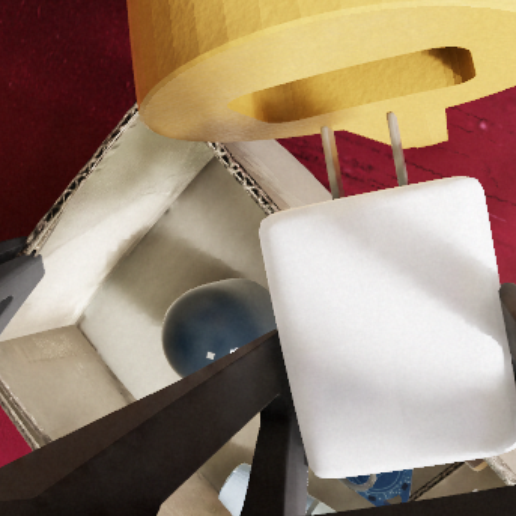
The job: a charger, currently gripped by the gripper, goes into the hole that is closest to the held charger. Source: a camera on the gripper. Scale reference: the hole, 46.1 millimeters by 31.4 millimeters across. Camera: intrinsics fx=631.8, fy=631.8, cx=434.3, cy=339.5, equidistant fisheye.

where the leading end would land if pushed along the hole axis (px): [352, 85]
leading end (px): [358, 120]
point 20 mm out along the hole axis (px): [374, 186]
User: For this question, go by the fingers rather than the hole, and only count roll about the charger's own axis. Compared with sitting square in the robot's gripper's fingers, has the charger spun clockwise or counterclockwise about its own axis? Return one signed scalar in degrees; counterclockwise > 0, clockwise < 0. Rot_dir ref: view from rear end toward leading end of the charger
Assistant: -1
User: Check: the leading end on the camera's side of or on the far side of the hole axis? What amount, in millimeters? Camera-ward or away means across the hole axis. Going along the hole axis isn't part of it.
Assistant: camera's side, 2.4 mm
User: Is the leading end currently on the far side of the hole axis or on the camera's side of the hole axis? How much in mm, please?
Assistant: camera's side, 2.4 mm
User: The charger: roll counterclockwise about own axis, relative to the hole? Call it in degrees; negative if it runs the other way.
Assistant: -4
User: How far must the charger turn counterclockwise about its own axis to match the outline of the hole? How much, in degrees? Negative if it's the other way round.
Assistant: 4
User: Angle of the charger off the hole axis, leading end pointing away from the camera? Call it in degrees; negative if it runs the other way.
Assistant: 0
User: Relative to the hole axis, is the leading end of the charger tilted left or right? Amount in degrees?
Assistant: 0°
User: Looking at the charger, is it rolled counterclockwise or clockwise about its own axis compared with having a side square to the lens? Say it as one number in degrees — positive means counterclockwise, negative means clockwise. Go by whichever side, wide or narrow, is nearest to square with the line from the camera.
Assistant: 8
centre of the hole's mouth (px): [356, 88]
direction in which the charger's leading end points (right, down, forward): [-0.17, -0.97, -0.16]
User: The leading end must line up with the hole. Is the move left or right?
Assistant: right
